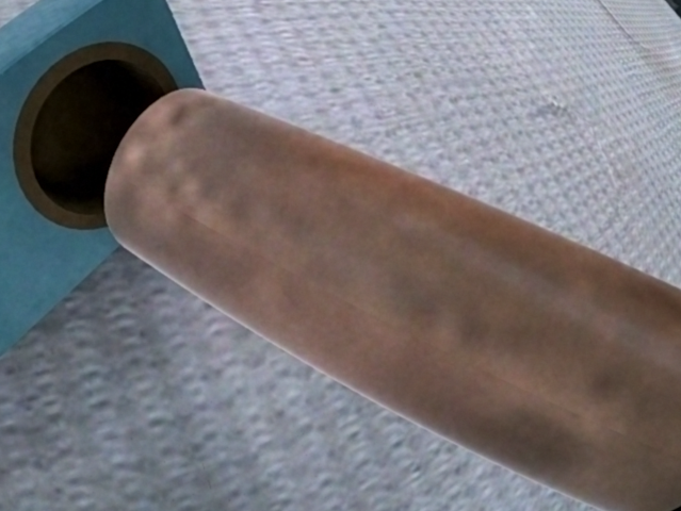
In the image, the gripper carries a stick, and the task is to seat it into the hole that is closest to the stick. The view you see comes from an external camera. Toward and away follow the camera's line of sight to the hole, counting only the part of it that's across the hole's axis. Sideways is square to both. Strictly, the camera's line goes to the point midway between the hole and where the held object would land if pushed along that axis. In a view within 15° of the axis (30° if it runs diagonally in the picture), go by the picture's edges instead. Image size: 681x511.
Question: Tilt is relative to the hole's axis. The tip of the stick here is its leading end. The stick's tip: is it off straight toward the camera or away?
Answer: Toward, by 12°.
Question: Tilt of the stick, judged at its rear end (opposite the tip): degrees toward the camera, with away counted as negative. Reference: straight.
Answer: -12°
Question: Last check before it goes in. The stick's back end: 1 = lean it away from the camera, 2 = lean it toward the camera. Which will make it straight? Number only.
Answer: 2
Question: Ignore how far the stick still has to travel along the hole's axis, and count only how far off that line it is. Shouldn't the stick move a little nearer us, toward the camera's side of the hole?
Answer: Yes
